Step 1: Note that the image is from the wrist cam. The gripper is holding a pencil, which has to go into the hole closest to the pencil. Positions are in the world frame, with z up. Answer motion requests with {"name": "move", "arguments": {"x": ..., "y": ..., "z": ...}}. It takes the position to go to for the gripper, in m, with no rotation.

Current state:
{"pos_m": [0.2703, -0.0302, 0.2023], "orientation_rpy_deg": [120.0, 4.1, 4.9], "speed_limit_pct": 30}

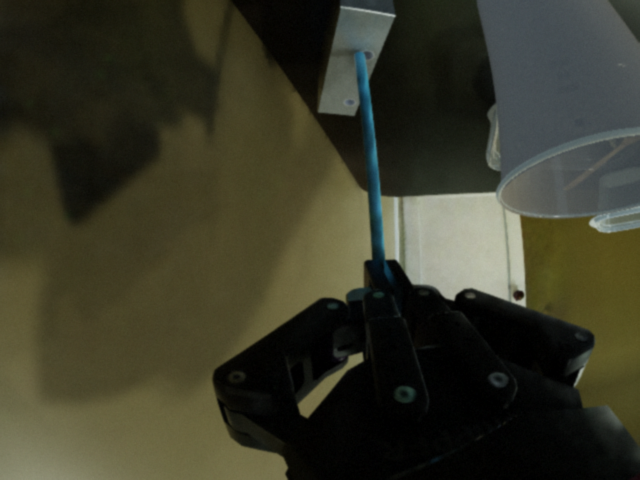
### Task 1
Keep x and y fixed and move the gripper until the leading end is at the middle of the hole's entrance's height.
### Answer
{"name": "move", "arguments": {"x": 0.2703, "y": -0.0302, "z": 0.2010}}

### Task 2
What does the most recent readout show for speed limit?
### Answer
30%
